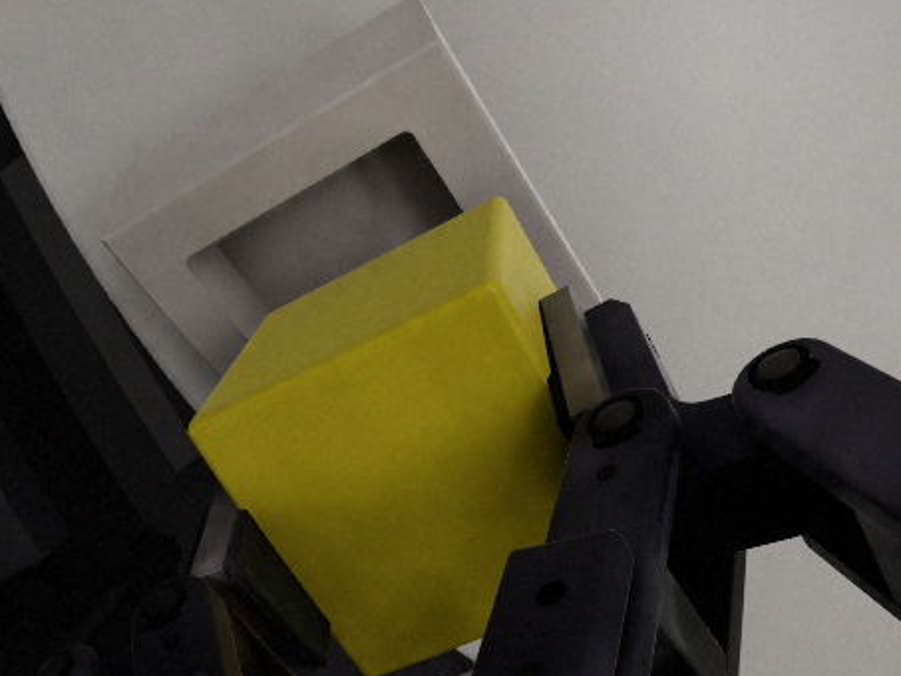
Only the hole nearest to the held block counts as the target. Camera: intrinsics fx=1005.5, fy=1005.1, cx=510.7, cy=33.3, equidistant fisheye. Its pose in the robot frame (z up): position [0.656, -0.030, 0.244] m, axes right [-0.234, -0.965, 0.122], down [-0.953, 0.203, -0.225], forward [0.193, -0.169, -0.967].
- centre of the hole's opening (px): [363, 291]
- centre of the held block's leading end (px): [448, 371]
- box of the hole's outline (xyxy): [181, 128, 533, 428]
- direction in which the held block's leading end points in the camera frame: [0.00, -0.06, 1.00]
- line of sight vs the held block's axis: 22.9 deg
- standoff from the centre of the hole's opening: 21.4 mm
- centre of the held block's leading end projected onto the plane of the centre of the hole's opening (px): [429, 306]
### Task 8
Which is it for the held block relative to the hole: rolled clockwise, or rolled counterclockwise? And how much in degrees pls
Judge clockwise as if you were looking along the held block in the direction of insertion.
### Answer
clockwise, 0.9 deg
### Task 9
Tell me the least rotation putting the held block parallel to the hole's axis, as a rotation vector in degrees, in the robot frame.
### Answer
[9, -18, 6]
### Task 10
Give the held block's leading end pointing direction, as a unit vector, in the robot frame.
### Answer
[0.25, -0.18, -0.95]
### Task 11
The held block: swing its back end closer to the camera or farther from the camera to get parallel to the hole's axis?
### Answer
farther
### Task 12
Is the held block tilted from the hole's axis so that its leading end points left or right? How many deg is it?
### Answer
right, 10.3 deg
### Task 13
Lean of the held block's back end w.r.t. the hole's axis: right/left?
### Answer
left
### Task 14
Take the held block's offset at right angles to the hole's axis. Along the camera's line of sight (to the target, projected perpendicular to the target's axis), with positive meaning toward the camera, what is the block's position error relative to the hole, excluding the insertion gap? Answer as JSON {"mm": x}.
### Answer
{"mm": -6.9}
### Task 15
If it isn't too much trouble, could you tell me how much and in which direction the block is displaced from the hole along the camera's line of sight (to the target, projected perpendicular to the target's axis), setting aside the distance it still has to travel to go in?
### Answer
6.9 mm away from the camera
